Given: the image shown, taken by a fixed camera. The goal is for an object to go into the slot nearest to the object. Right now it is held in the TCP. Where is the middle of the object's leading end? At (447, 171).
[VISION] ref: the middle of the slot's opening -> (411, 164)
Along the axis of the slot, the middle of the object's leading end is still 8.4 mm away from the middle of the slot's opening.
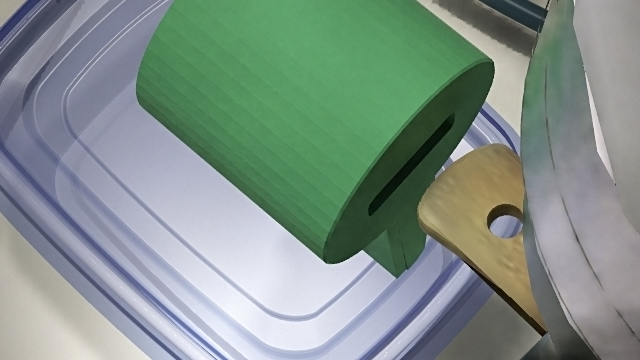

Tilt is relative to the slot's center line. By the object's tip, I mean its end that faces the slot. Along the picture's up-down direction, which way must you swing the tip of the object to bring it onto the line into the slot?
Downward
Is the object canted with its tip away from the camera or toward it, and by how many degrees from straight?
Tip away from the camera, 8°
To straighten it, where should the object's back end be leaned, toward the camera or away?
It should be leaned away from the camera.
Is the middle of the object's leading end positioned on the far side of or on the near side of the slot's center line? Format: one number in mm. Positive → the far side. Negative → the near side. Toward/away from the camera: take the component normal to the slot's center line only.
-4.9
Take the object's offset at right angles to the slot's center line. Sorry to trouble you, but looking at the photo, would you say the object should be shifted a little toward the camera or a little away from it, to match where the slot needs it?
away
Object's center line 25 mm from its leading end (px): (523, 245)
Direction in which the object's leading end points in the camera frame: [-0.64, -0.66, 0.38]
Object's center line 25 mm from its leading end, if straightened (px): (532, 240)
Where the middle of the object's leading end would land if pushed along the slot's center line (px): (419, 148)
